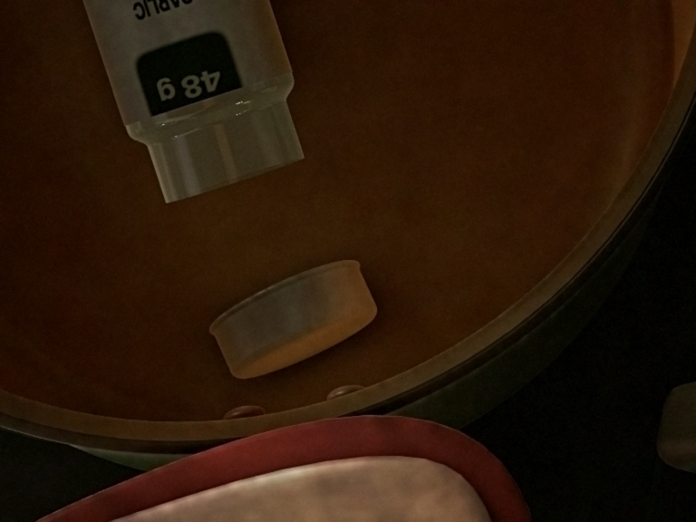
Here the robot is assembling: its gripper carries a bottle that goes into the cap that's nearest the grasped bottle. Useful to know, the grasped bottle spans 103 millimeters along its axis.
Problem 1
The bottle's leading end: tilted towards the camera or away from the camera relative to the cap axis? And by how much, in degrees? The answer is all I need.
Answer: Away, 15 degrees
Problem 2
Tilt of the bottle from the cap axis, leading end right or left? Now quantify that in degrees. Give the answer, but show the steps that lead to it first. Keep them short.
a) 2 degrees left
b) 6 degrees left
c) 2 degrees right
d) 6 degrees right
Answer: Leading end at (235, 180)
30 mm back along its center line: (197, 63)
If it were straight, that would be at (186, 73)
The difference has a component of 13.2 px right
At about 4.05 px/mm, that's 13.2 / 4.05 = 3.3 mm
Its rear end leans asin(3.3 / 30) = 6° that way, so its leading end points left
=> b
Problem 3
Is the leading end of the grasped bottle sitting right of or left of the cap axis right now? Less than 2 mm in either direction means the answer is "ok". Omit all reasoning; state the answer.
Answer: ok
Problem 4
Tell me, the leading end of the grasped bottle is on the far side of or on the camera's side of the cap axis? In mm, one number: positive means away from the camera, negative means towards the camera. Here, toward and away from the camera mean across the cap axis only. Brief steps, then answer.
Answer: Leading end at (235, 180), cap at (284, 296)
Gap along the axis ≈ 30.6 mm
Pushed straight in, it lands at (285, 291)
Its miss has a component of 4.2 px towards the camera
Scale that way ≈ 0.72 px/mm
Offset = 4.2 / 0.72 = 5.8 mm
=> -5.8
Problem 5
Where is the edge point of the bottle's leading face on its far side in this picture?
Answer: (236, 177)
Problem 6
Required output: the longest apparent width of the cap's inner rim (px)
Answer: 158 px
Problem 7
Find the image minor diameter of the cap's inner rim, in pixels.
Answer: 28 px
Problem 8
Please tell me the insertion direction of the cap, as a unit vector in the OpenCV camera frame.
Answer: [0.41, 0.89, -0.18]
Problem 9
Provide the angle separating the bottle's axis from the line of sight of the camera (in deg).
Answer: 88 degrees
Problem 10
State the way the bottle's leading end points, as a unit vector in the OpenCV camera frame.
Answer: [0.31, 0.95, 0.08]
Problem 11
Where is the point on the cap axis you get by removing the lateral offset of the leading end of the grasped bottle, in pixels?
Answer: (234, 186)
